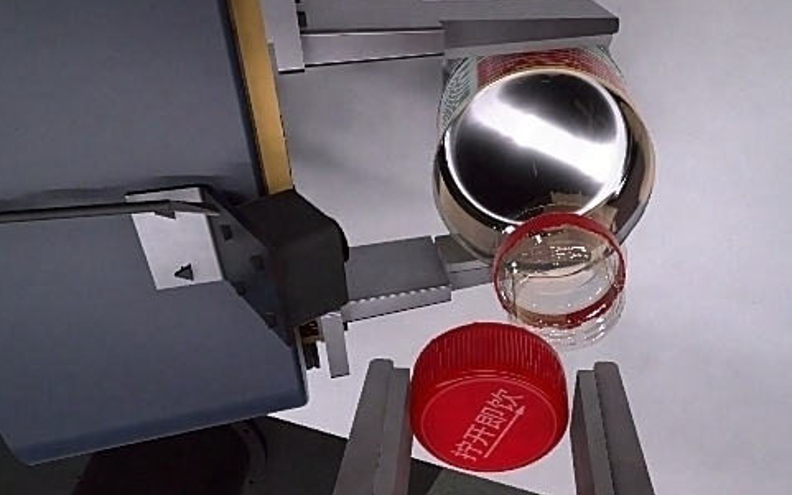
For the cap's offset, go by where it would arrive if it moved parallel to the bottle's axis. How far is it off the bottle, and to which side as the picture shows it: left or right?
16.9 mm to the left
